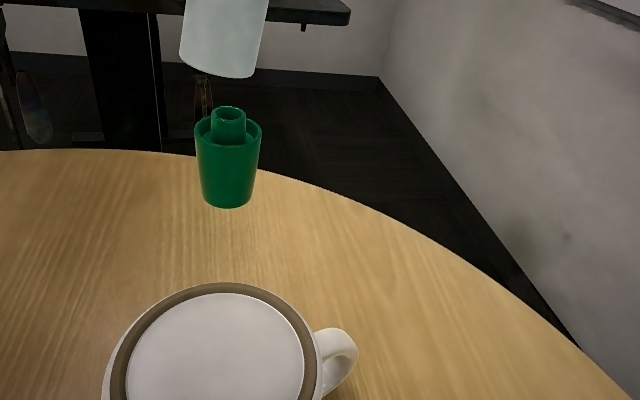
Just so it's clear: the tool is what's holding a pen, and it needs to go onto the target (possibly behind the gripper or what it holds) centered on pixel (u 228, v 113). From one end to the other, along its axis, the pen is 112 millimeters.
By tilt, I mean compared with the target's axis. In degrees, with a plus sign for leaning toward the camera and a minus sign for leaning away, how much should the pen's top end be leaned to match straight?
+5°
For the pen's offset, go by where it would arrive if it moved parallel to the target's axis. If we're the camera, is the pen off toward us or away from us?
toward us
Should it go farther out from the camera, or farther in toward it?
Farther out from the camera, 1.8 mm.
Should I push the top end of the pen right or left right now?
Left
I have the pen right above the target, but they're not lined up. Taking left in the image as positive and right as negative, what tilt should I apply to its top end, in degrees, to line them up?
9°
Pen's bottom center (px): (217, 64)
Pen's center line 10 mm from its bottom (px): (224, 23)
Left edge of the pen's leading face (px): (178, 55)
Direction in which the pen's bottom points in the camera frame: [-0.29, 0.82, 0.50]
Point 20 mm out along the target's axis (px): (230, 39)
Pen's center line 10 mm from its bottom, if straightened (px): (217, 22)
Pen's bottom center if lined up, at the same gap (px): (229, 62)
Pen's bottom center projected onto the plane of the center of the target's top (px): (217, 115)
